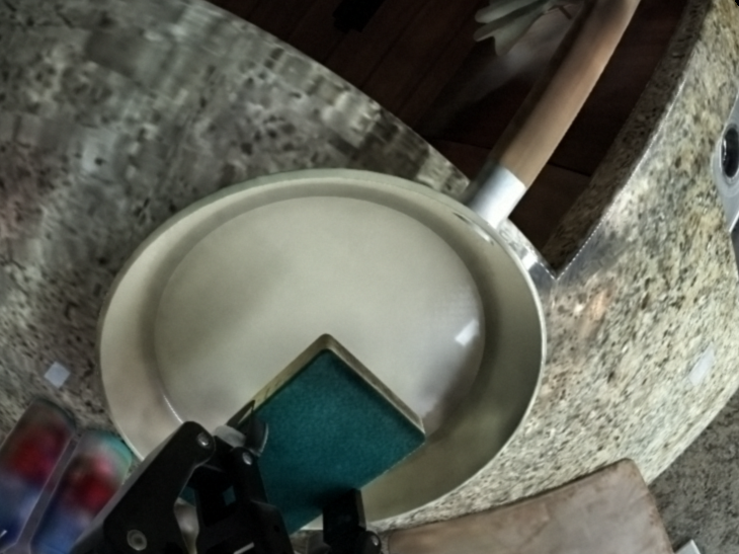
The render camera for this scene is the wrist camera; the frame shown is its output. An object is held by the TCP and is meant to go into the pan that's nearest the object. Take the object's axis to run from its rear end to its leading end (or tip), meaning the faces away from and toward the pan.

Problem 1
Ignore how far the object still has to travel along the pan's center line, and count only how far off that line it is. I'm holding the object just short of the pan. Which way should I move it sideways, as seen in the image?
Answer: Right.
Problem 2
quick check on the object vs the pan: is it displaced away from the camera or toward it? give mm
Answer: toward the camera, 14.2 mm
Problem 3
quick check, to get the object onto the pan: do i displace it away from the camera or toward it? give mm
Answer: away from the camera, 14.2 mm
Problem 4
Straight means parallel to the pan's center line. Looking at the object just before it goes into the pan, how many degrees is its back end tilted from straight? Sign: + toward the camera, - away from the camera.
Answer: +10°
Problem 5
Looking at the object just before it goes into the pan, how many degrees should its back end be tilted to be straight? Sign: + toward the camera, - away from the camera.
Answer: -10°
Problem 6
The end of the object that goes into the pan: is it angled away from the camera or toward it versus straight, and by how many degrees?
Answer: Away from the camera, 10°
